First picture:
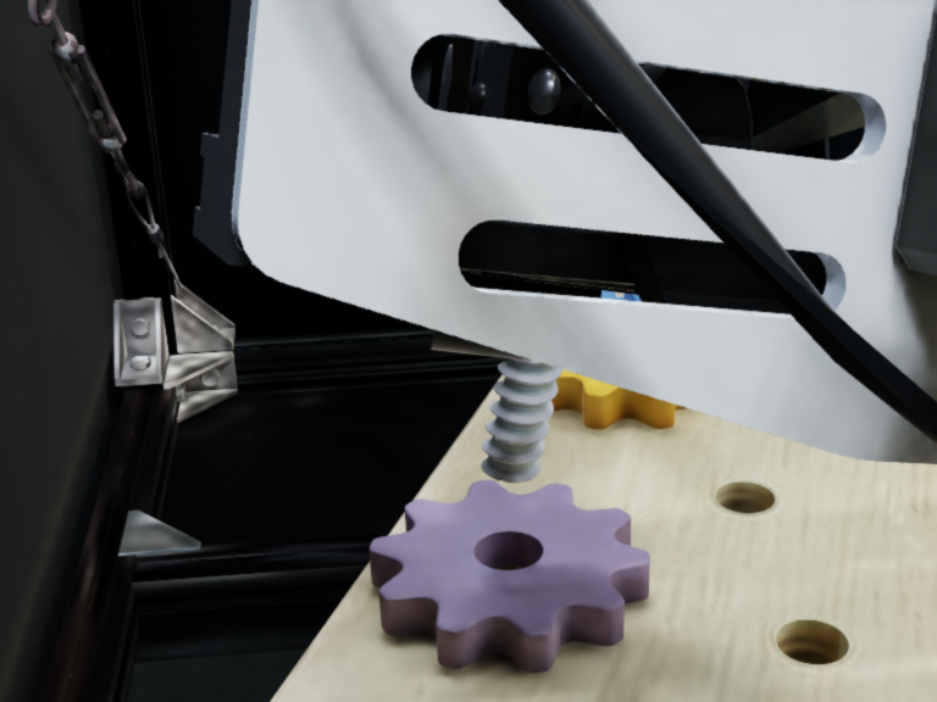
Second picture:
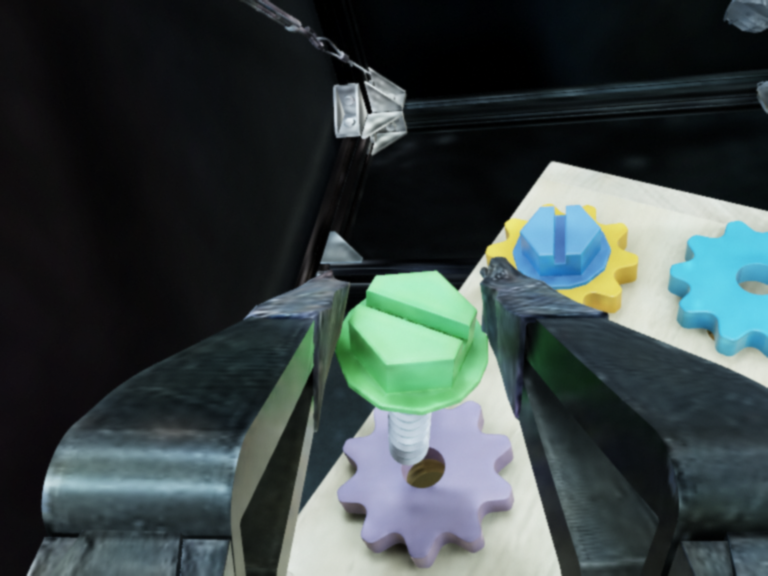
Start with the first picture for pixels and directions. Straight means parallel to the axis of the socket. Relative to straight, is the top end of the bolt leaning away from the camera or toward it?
It leans 2 degrees away from the camera.

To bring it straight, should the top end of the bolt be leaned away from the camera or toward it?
Lean it 2 degrees toward the camera.

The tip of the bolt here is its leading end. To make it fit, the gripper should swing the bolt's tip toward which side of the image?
Right

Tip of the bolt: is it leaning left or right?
Left.

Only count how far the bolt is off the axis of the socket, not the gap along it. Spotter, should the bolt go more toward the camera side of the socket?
No
